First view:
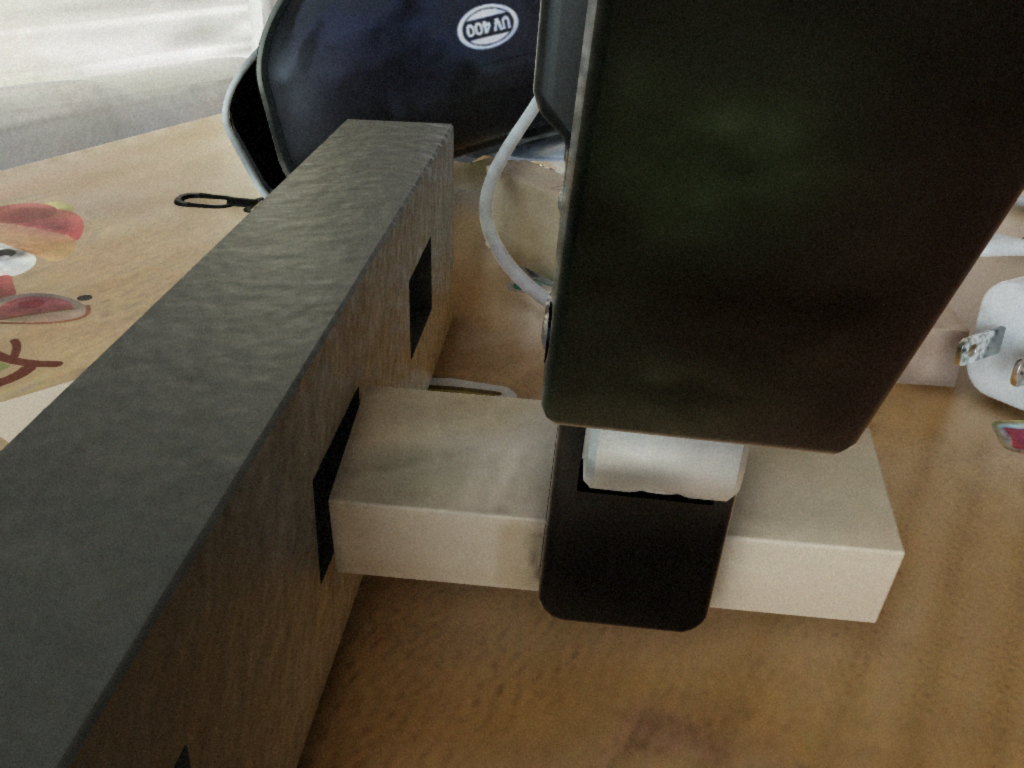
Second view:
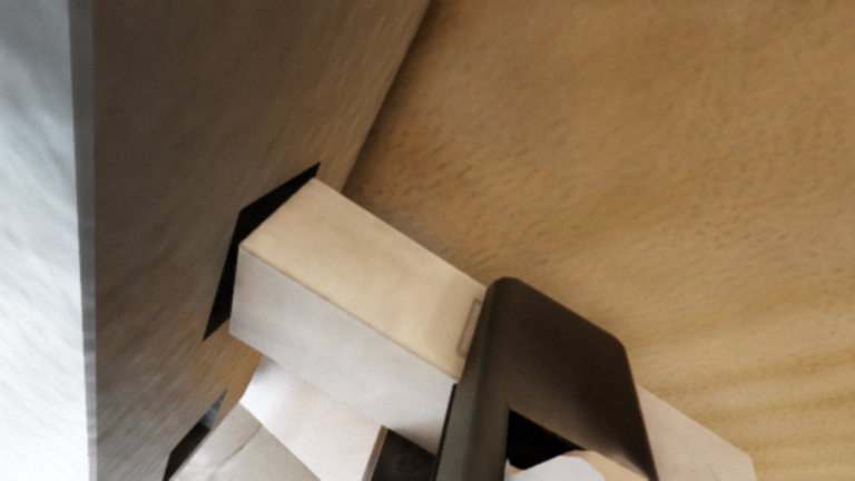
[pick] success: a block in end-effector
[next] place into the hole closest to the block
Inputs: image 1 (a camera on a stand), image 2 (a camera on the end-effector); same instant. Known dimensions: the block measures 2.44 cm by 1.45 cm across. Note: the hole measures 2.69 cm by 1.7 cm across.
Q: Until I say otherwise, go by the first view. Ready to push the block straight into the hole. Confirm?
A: No. Roll the block 12 degrees clockwise, as seen from its tail end. Then push it straight in.
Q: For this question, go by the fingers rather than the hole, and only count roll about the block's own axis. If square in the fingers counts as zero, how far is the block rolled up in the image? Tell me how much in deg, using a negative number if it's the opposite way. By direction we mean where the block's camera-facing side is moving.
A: -10
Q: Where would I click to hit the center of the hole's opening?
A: [340, 479]
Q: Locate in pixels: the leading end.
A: [351, 475]
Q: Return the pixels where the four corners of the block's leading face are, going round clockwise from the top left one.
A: [365, 383], [370, 454], [335, 573], [327, 500]
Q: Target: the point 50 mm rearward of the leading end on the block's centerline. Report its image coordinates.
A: [698, 506]
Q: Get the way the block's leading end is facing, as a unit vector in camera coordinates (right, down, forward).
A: [-1.00, -0.08, 0.05]
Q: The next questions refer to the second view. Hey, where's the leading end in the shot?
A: [267, 259]
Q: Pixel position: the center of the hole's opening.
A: [261, 252]
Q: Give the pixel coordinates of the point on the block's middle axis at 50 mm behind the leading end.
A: [554, 436]
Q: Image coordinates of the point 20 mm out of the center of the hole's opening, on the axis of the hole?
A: [377, 328]
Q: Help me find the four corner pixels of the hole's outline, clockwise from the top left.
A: [240, 209], [321, 160], [273, 277], [201, 343]
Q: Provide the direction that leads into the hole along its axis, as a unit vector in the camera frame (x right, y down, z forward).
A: [-0.83, -0.55, -0.05]
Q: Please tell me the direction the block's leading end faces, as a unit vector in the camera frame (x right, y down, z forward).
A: [-0.84, -0.54, -0.07]
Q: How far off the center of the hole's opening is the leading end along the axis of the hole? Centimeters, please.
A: 0.15 cm
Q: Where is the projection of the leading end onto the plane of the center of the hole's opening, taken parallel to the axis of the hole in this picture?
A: [258, 253]
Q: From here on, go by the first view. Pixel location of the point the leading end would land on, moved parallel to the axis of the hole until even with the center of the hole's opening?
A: [341, 474]
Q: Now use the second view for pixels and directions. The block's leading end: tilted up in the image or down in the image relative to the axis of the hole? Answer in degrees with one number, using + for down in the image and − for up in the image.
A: 1
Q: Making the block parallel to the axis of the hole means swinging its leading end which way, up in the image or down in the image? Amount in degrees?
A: Up, 1 degree
